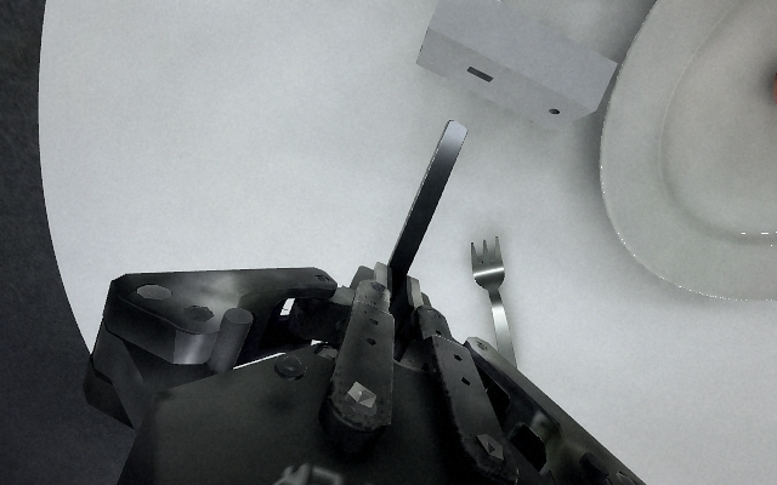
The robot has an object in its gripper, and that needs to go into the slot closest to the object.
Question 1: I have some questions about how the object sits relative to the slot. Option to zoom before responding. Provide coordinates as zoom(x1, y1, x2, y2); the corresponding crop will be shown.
zoom(370, 40, 540, 210)
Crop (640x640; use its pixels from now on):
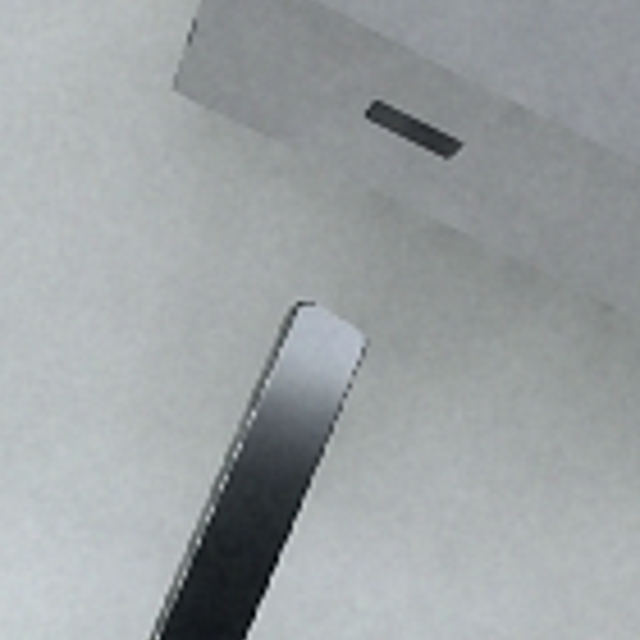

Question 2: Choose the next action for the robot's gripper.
Swing the object's tail end 3.4° farther from the camera, pivoting on its leading end. Twist it 10.8° counterclockwise, as seen from its tail end. Move the object 3.7 mm farther from the camera. Then slide it straight in.
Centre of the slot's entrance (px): (412, 130)
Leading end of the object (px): (331, 319)
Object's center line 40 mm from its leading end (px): (208, 603)
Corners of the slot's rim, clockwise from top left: (374, 99), (465, 144), (449, 161), (361, 117)
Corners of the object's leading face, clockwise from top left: (290, 301), (301, 295), (371, 337), (359, 342)
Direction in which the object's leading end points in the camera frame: [0.40, -0.92, 0.00]
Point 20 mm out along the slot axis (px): (350, 274)
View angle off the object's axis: 66.8°
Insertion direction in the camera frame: [0.39, -0.92, -0.05]
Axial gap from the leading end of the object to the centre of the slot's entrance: 27.7 mm
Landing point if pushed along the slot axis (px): (418, 116)
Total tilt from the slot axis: 3.4°
